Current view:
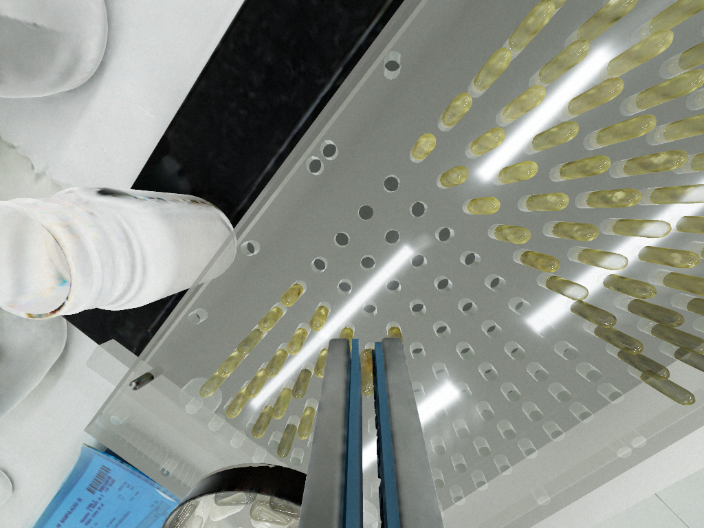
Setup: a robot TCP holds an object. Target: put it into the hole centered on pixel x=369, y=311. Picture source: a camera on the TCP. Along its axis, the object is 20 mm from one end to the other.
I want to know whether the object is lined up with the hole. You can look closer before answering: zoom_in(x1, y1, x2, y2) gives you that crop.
zoom_in(290, 250, 440, 400)
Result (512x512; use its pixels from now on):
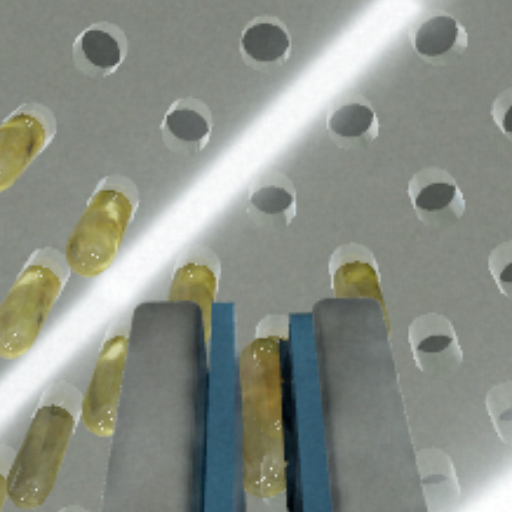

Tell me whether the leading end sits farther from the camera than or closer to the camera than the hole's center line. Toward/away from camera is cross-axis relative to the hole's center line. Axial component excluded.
farther

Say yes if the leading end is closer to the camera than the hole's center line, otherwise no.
no

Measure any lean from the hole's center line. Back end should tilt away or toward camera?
toward
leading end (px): (264, 349)
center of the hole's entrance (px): (271, 208)
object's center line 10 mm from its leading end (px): (263, 412)
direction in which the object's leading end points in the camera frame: [0.07, -0.27, 0.96]
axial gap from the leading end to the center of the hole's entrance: 18.8 mm
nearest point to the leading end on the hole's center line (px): (270, 279)
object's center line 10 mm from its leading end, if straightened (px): (263, 407)
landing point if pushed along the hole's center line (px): (267, 267)
